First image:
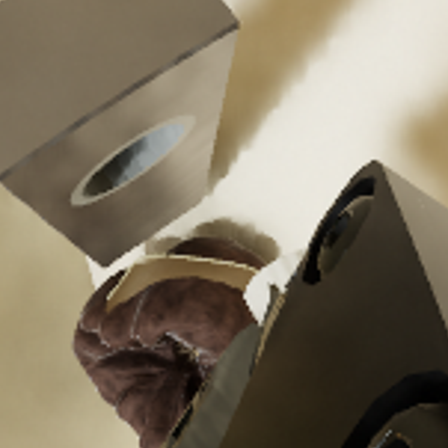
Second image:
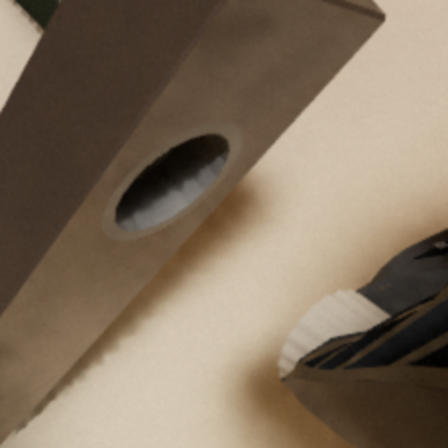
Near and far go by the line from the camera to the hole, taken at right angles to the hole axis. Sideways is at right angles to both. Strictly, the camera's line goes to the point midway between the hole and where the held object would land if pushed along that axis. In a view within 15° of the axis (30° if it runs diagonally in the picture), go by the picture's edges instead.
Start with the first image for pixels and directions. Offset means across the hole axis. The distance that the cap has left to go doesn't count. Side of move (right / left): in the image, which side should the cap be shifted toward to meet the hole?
Left
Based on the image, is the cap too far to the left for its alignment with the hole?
No
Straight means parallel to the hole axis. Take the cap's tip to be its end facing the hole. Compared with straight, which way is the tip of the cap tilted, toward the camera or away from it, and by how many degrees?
Away from the camera, 25°
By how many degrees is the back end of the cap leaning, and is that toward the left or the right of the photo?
7°, toward the left.
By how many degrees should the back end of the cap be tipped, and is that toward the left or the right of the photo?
7°, toward the right.
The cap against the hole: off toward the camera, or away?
away
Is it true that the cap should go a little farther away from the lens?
No
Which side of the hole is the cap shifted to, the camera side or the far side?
The far side, 2.0 mm.
